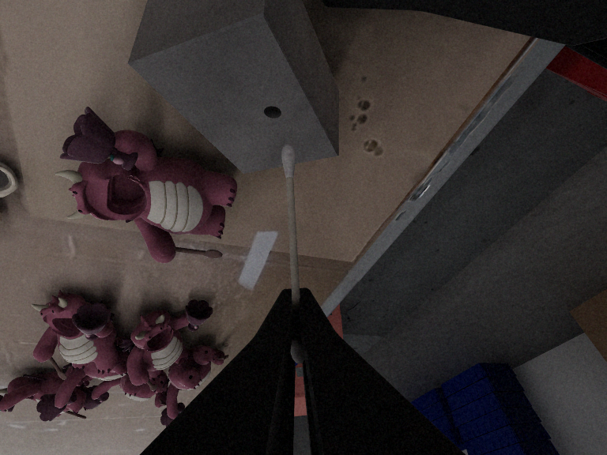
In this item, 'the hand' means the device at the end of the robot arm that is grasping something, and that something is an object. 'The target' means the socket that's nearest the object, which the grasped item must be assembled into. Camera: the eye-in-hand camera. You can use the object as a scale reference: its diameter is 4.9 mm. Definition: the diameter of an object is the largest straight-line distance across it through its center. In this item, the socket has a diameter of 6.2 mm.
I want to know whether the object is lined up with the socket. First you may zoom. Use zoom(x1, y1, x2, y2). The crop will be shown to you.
zoom(200, 70, 370, 240)
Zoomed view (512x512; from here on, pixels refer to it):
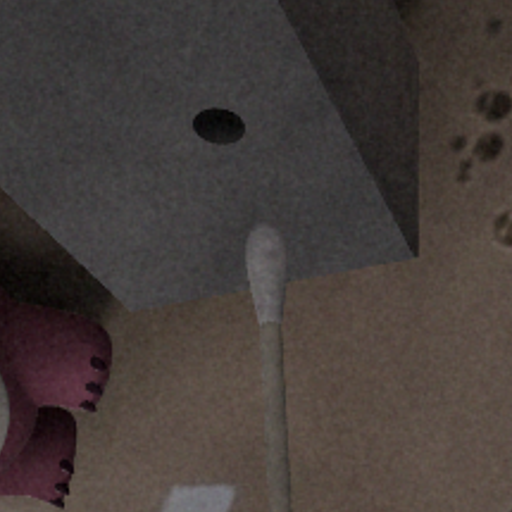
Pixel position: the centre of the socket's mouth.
(219, 126)
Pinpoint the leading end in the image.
(265, 222)
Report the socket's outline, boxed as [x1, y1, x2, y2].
[192, 108, 245, 144]
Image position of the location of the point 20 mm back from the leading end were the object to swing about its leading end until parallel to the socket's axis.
(254, 372)
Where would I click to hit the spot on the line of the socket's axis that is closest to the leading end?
(212, 197)
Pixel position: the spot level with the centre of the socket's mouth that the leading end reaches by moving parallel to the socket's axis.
(270, 152)
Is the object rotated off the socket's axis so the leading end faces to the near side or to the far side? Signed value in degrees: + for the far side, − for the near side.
-1
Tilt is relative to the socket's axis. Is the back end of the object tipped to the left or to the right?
right
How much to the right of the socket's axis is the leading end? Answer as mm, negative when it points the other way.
+6
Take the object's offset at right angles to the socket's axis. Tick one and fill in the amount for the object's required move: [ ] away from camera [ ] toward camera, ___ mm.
Toward camera, 4 mm
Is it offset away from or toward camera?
Away
